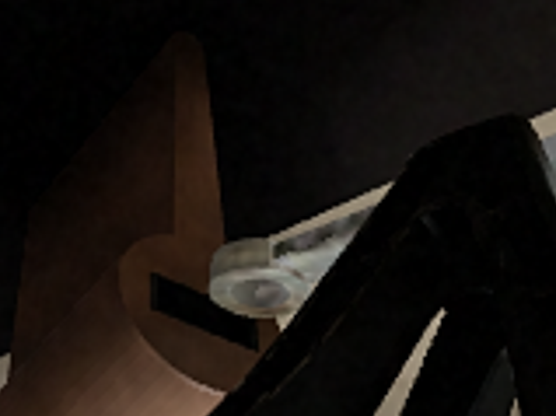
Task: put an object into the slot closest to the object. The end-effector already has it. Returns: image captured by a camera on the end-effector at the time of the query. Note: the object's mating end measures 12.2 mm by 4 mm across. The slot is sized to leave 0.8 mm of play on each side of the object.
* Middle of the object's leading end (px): [223, 293]
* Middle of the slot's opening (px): [205, 312]
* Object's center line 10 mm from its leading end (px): [285, 270]
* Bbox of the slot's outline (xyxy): [157, 276, 251, 347]
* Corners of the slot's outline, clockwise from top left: [157, 276], [249, 315], [251, 347], [158, 309]
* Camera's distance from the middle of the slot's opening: 16.3 cm
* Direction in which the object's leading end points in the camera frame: [-0.83, 0.29, 0.48]
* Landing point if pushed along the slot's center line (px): [205, 312]

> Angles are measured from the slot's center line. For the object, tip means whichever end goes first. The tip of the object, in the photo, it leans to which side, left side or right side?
left

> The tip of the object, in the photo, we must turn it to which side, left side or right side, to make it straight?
right

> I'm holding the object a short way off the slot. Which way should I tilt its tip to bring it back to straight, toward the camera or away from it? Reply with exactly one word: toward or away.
toward

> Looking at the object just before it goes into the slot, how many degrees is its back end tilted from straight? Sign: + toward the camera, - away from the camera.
+5°

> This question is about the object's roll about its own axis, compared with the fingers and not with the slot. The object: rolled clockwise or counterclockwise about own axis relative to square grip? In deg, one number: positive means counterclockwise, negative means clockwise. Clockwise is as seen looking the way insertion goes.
14
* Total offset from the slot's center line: 0.0 mm
